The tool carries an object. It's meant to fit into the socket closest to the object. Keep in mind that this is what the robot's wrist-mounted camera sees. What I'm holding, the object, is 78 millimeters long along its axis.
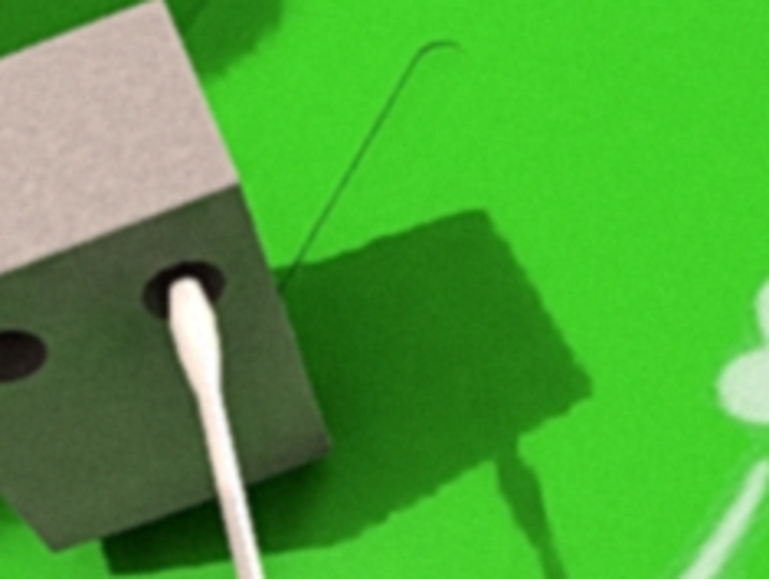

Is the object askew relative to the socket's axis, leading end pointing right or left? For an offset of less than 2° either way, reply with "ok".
Right
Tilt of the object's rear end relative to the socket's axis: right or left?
Left
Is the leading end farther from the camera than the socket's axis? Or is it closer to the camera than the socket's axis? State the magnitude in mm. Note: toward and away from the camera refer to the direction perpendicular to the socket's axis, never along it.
Closer, 4 mm
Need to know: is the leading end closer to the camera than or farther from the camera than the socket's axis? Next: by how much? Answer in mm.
Closer, 4 mm
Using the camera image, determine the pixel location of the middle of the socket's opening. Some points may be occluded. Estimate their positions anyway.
(183, 291)
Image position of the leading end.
(183, 280)
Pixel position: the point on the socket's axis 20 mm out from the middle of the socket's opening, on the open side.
(230, 426)
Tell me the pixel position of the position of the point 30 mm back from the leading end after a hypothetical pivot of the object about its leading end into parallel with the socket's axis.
(259, 499)
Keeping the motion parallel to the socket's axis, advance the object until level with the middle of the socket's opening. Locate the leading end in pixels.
(179, 270)
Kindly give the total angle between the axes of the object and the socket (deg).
5°
